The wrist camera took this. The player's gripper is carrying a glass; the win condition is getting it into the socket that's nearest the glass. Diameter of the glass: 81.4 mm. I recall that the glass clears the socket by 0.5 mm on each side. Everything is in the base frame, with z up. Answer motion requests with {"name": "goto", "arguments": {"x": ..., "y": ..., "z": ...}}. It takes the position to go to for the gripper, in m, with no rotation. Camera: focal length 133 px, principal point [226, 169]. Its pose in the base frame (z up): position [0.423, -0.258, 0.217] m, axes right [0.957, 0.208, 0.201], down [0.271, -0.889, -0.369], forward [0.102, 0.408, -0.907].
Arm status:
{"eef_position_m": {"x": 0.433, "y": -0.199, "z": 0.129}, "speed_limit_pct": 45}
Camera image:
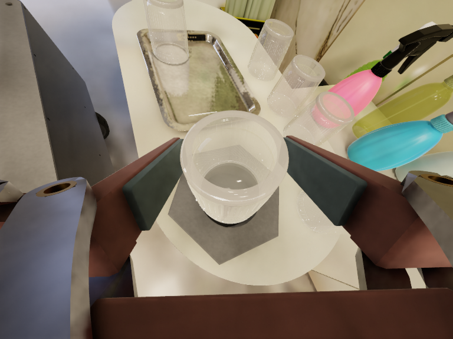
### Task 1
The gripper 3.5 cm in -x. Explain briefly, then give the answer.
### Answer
Now at {"x": 0.433, "y": -0.199, "z": 0.129}
Move by {"x": -0.035, "y": 0.000, "z": 0.000}
x: 0.433 - 0.035 = 0.398
y: -0.199 + 0.000 = -0.199
z: 0.129 + 0.000 = 0.129
Answer: {"name": "goto", "arguments": {"x": 0.398, "y": -0.199, "z": 0.129}}
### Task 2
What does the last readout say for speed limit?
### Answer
45%
